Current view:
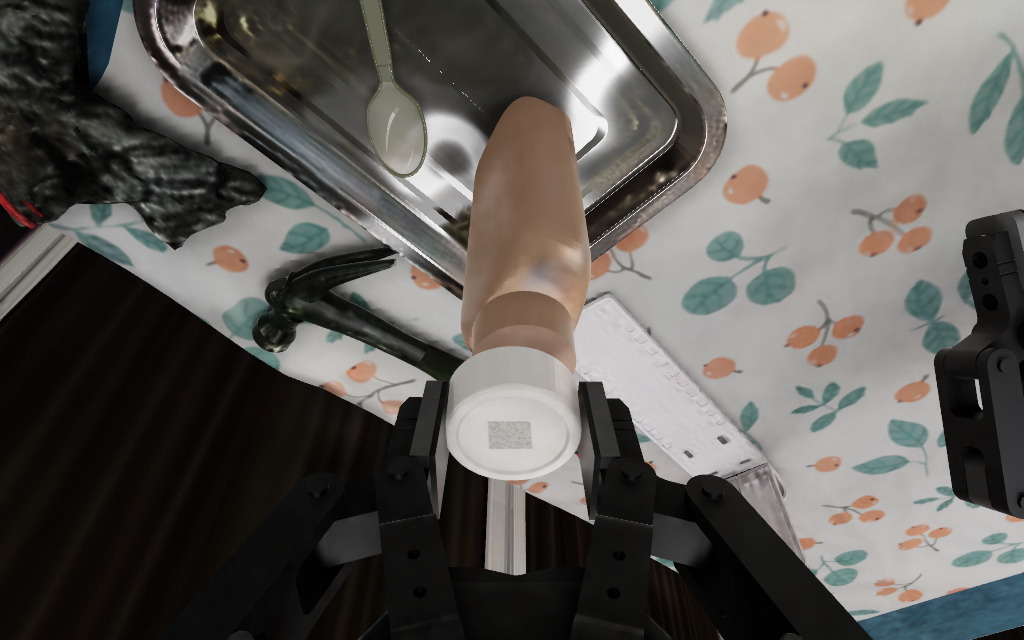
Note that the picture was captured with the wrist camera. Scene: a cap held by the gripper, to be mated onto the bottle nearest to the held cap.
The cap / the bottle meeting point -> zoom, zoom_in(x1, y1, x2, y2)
zoom_in(400, 220, 670, 490)
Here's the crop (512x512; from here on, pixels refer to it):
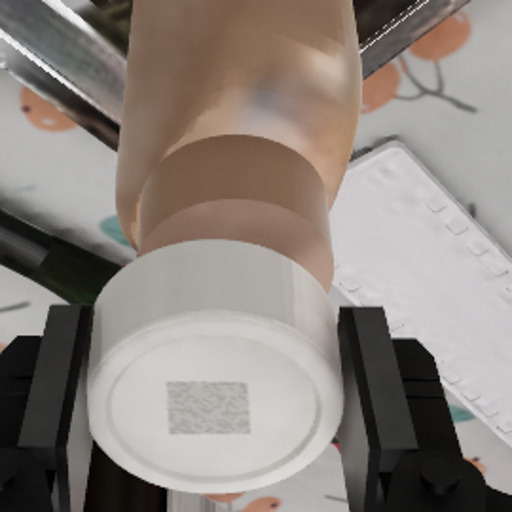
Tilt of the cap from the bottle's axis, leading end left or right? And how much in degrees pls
Left, 1 degree
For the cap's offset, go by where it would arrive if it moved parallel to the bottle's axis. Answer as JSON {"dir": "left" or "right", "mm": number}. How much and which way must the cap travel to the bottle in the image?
{"dir": "right", "mm": 4}
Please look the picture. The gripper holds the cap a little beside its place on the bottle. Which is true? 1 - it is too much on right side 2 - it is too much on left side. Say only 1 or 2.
2
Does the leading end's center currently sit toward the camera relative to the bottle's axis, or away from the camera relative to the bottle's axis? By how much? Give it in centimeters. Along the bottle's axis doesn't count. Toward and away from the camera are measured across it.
Toward, 0.7 cm
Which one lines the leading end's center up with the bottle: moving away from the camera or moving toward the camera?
Away
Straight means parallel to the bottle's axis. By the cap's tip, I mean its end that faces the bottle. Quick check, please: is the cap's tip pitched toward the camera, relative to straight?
No
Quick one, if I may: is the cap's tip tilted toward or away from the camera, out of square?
Away
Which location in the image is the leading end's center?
[213, 333]
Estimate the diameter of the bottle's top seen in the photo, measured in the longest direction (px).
197 px
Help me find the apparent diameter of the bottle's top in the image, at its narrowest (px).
139 px
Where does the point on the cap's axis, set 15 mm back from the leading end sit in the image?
[213, 399]
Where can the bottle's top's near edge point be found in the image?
[235, 198]
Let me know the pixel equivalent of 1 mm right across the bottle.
5.4
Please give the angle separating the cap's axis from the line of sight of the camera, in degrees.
44 degrees
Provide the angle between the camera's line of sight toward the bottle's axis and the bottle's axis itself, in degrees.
45 degrees
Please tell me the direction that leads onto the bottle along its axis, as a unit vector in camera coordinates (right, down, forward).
[0.01, -0.66, 0.75]
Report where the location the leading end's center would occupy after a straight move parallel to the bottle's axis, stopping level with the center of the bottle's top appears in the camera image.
[213, 244]
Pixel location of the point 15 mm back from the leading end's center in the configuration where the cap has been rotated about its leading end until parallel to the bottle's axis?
[212, 404]
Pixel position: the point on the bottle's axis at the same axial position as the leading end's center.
[236, 362]
